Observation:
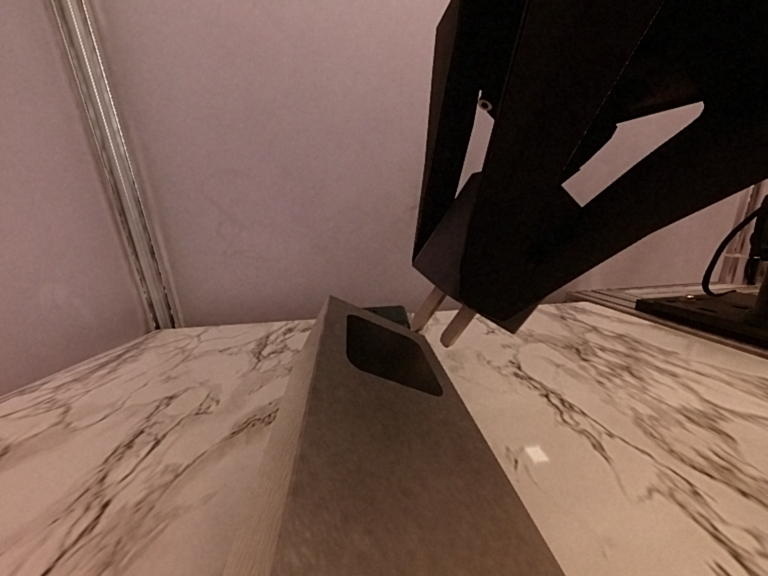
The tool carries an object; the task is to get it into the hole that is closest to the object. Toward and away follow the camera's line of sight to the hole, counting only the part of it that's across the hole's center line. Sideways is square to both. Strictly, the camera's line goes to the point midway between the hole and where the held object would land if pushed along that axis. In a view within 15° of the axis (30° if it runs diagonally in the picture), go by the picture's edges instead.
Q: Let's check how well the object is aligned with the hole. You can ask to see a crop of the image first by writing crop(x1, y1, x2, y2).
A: crop(300, 240, 550, 490)
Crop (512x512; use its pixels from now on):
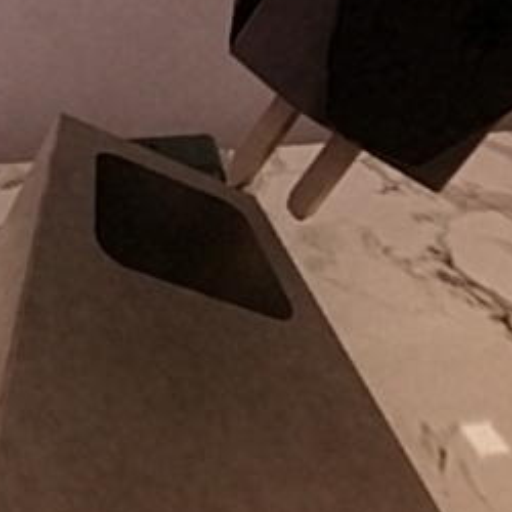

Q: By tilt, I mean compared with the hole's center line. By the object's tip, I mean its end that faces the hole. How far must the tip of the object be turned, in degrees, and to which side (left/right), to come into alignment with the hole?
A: 3 degrees, right

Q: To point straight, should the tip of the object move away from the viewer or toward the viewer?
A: away

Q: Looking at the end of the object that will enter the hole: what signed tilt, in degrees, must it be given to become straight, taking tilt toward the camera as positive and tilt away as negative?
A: -2°

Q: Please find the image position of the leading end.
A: (262, 199)

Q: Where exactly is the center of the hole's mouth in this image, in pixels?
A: (186, 225)

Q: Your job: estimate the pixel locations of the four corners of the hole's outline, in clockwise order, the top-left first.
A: (95, 146), (241, 207), (303, 329), (94, 256)

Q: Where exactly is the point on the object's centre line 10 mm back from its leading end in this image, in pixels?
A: (300, 148)

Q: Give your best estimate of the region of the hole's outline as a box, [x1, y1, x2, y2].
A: [94, 146, 303, 329]

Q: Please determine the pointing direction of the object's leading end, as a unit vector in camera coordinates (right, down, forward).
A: [-0.53, 0.82, 0.20]

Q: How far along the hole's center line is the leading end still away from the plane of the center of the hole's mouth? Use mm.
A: 12 mm

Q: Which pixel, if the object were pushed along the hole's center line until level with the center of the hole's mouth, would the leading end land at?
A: (225, 256)

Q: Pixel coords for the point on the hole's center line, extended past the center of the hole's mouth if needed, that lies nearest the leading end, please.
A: (220, 170)
